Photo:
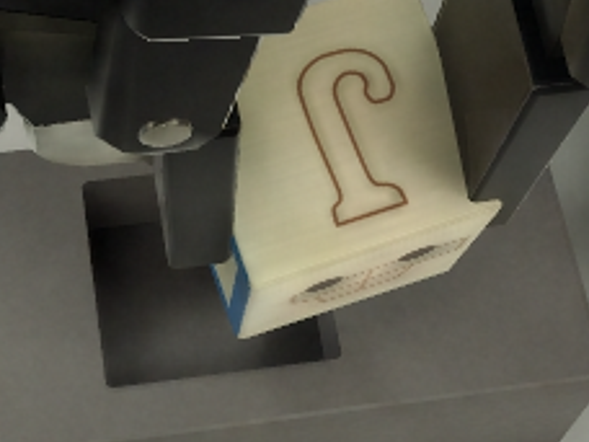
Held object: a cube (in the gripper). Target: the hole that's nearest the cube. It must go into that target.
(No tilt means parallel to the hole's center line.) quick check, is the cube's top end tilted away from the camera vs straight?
no
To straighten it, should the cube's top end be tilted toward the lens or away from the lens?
Away from the lens, 11.8 degrees.
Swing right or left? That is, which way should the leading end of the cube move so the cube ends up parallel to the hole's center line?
right
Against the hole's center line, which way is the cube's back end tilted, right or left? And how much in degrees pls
2.1° right
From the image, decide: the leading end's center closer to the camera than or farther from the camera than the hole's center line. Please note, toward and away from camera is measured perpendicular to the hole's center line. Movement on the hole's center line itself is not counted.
farther
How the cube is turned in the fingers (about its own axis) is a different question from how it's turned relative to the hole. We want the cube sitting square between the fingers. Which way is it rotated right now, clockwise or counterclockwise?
Right now it's rotated counterclockwise, by 10.4°.
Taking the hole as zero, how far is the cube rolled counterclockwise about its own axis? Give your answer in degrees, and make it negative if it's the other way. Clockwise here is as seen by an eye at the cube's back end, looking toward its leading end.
11.0
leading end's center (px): (306, 202)
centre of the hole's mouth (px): (208, 267)
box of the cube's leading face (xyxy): [163, 70, 451, 342]
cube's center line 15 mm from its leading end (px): (318, 167)
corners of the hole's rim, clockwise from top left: (81, 182), (302, 156), (342, 358), (105, 388)
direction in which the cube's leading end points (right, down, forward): [-0.04, 0.23, 0.97]
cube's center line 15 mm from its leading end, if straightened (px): (316, 143)
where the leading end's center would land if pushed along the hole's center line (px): (297, 250)
